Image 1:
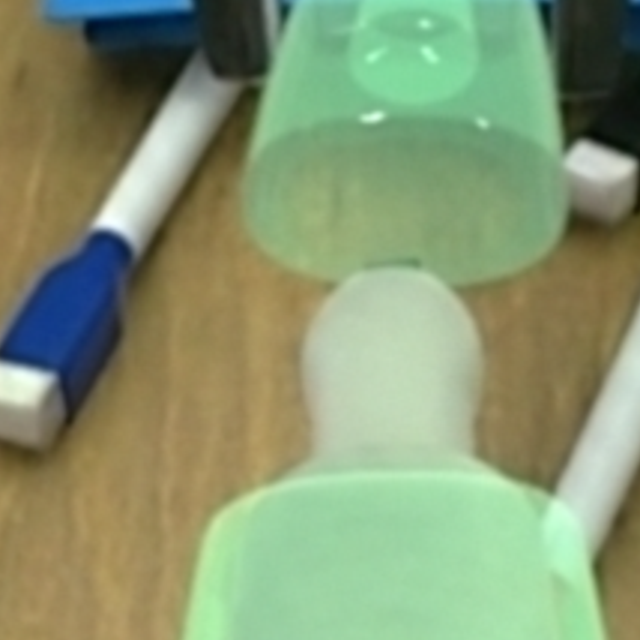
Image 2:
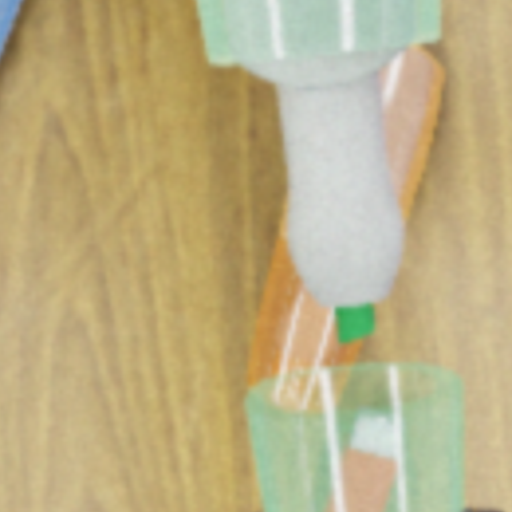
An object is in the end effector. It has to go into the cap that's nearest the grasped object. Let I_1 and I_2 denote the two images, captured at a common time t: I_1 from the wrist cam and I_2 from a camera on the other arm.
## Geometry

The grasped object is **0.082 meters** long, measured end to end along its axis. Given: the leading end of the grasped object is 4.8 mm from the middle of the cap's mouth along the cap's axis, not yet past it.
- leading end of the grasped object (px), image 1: (393, 260)
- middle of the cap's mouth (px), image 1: (404, 204)
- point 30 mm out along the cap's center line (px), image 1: (389, 429)
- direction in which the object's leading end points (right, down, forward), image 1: [-0.01, -0.68, 0.73]
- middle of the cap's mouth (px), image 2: (354, 389)
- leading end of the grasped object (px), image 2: (357, 343)
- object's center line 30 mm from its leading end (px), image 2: (328, 80)
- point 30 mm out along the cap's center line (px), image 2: (333, 131)
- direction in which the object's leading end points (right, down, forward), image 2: [0.08, 0.93, 0.35]
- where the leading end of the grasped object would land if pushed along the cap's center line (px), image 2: (360, 381)
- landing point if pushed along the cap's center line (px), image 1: (395, 228)
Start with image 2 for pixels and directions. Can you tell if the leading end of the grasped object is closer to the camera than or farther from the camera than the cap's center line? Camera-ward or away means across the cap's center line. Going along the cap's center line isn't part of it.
farther
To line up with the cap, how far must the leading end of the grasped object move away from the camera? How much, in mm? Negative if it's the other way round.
-2.0
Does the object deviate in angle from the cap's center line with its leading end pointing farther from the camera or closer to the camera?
closer
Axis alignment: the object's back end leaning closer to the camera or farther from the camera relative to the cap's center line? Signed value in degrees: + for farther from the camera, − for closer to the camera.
4.0
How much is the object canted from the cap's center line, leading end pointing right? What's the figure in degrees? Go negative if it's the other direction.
1.7
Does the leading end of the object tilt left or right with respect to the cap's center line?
right
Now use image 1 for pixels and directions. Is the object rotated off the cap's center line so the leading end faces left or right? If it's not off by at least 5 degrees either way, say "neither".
neither
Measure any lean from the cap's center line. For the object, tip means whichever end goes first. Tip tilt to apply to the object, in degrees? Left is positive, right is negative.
-2.2°
